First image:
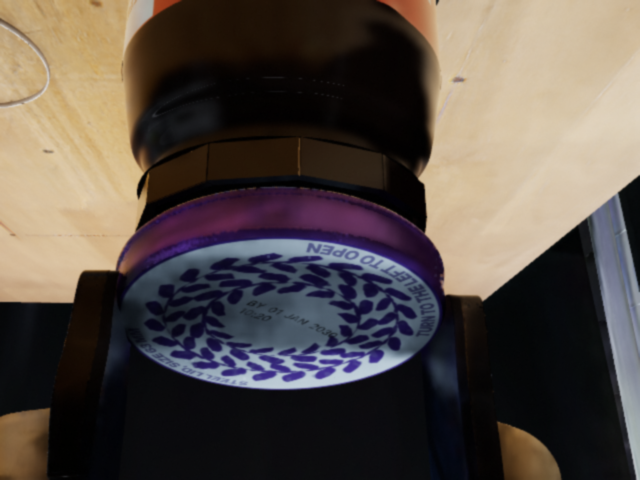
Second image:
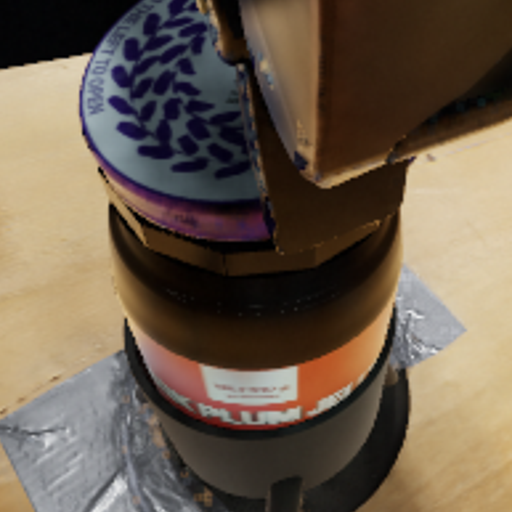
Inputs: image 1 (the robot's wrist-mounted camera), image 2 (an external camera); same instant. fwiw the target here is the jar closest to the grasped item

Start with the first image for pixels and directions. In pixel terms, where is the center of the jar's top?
(283, 239)
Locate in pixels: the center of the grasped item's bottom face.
(282, 289)
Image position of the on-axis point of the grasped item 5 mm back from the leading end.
(282, 310)
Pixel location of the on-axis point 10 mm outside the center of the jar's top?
(283, 285)
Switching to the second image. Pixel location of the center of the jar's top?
(258, 136)
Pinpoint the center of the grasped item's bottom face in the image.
(270, 94)
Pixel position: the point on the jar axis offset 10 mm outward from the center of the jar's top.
(256, 97)
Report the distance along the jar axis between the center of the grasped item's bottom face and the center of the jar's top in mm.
10.0 mm
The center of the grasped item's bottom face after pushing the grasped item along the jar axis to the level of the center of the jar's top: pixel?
(272, 133)
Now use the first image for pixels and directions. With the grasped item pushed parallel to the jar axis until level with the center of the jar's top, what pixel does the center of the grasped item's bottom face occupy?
(283, 244)
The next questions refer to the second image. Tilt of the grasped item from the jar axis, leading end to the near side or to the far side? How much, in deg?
5 degrees to the far side
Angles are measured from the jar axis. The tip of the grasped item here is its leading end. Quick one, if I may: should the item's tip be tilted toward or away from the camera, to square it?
Toward
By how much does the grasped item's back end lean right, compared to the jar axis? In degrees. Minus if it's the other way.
-14
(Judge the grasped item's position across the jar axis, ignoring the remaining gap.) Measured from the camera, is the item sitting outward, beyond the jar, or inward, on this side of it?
Outward
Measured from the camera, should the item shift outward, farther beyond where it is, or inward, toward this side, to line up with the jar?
Inward
